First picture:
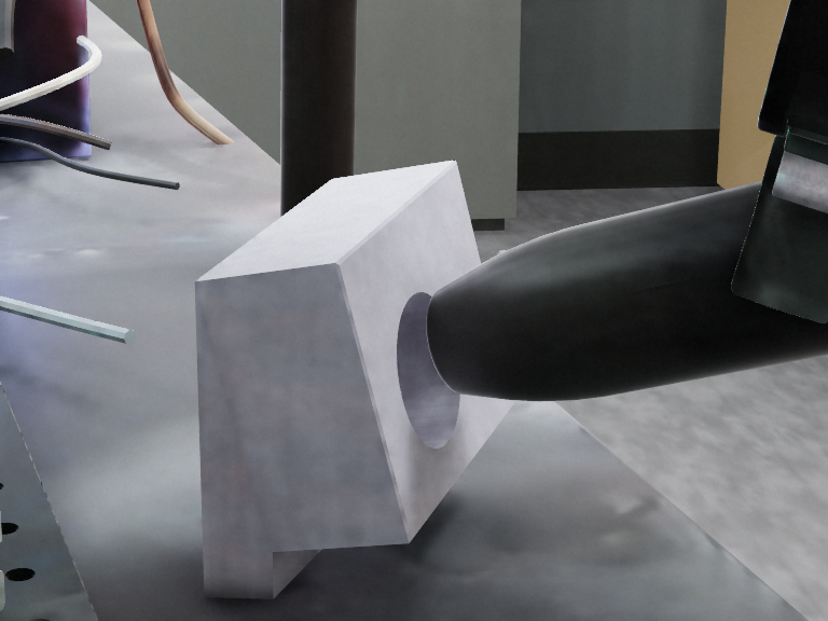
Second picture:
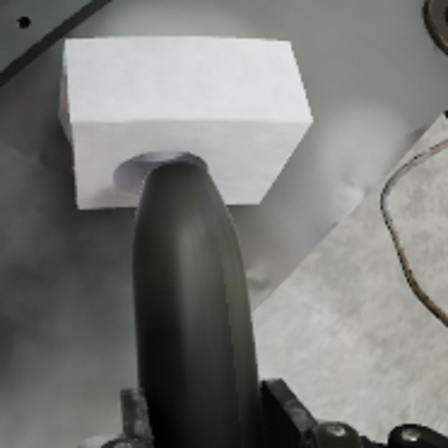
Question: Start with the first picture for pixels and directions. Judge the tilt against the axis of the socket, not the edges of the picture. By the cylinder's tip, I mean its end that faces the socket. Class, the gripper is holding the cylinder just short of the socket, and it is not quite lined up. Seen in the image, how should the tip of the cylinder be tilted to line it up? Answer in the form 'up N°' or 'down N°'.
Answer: up 5°
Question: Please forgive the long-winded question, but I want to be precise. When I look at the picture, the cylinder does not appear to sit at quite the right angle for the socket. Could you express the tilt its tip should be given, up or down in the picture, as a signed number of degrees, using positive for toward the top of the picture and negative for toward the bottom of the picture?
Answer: +5°
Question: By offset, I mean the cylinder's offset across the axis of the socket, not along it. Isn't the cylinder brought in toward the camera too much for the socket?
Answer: No
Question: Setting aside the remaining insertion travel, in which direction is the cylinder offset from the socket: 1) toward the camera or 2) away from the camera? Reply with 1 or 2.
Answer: 2
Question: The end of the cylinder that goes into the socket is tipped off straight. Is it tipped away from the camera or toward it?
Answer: away
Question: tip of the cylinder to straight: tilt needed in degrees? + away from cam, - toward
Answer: -3°
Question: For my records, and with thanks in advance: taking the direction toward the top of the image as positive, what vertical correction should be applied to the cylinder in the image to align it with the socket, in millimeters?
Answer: -6.1 mm
